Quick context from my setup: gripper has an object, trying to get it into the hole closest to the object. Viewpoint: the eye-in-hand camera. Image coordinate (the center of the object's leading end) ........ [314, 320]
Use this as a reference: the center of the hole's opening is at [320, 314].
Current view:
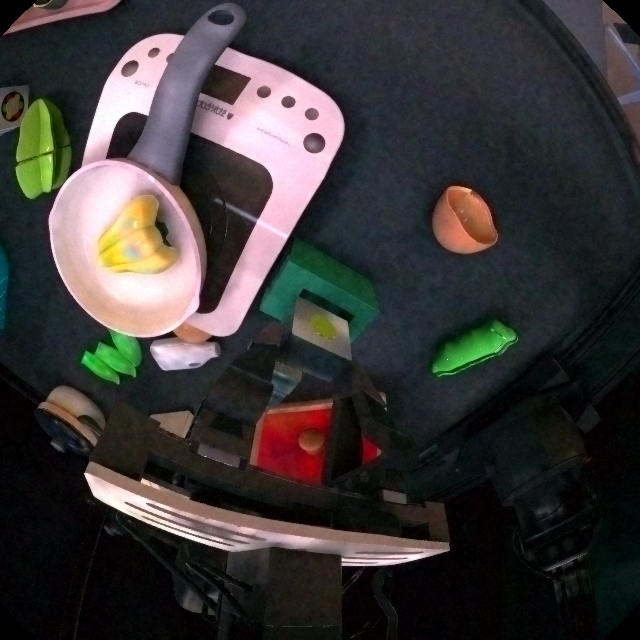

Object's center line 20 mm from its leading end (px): [313, 340]
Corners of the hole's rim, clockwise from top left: [303, 287], [355, 315], [335, 338], [286, 314]
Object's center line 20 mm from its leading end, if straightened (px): [313, 340]
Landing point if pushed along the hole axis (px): [314, 317]
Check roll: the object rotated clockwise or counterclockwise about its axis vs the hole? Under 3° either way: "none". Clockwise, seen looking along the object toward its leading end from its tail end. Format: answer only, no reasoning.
none
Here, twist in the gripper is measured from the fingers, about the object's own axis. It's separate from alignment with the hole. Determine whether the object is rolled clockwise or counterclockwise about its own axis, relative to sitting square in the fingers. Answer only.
Counterclockwise
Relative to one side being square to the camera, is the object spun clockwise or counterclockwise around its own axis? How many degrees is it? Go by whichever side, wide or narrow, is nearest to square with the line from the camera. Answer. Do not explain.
28.5° clockwise
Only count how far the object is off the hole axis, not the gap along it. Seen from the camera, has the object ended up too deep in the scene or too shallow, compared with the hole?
Too deep
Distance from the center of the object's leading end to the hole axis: 4.7 mm
